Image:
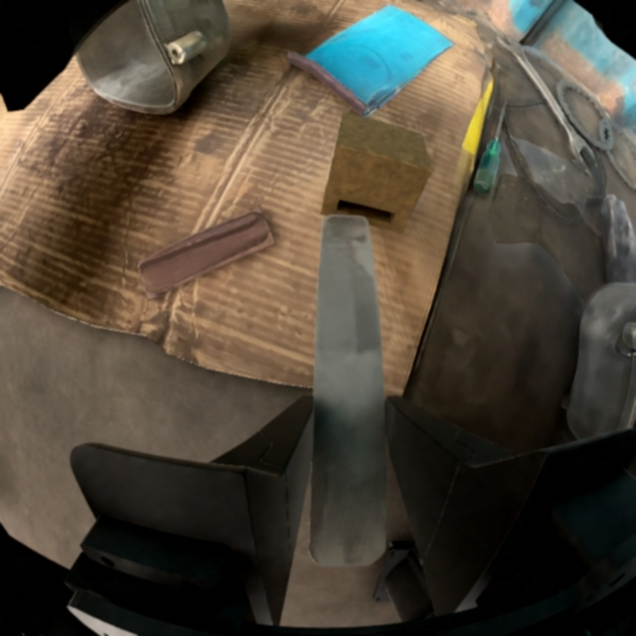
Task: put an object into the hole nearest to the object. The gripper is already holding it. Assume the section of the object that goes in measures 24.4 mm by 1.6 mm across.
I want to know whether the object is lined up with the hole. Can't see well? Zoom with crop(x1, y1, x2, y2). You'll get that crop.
crop(260, 140, 490, 370)
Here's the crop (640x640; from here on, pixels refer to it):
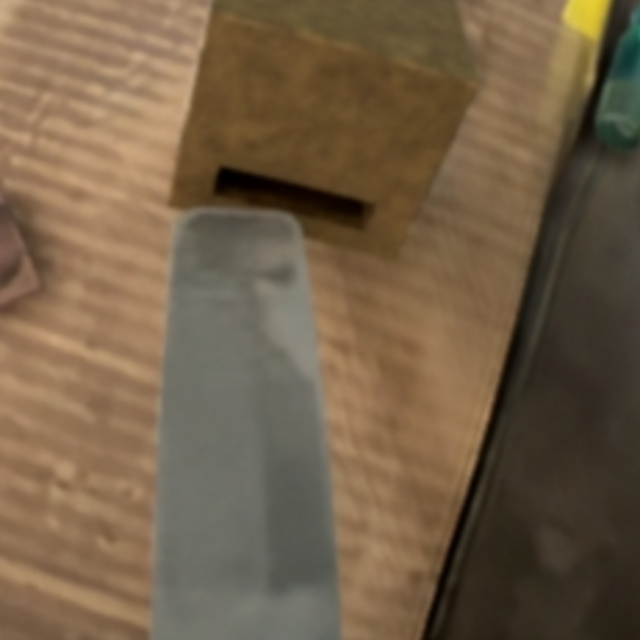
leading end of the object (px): (238, 211)
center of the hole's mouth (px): (294, 198)
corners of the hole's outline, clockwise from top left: (218, 165), (378, 204), (365, 232), (210, 194)
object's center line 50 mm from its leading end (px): (246, 447)
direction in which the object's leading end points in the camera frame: [0.03, -0.88, 0.47]
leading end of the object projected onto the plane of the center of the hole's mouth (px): (240, 197)
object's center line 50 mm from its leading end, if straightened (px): (211, 432)
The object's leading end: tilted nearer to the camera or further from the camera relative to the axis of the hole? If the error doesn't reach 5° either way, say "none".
none
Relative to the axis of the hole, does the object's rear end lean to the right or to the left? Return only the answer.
right
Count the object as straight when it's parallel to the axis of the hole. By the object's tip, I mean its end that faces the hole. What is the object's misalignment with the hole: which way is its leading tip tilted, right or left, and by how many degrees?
Left, 6.0 degrees
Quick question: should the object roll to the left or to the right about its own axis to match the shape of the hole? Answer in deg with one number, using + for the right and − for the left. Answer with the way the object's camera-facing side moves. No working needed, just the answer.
7.8
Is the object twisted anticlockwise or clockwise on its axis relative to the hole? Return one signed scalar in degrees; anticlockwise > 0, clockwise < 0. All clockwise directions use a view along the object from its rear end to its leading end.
7.8
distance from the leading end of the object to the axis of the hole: 0.99 cm
